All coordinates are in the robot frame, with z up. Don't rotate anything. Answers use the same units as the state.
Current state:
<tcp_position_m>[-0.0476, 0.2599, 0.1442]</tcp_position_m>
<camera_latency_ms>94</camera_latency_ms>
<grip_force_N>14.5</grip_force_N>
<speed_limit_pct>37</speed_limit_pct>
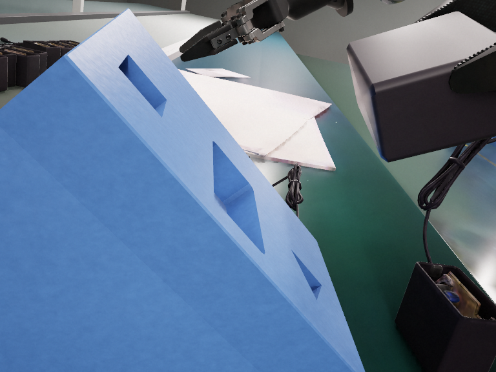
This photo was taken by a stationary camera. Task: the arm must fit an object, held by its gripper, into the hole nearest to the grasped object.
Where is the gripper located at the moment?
[-0.0476, 0.2599, 0.1442]
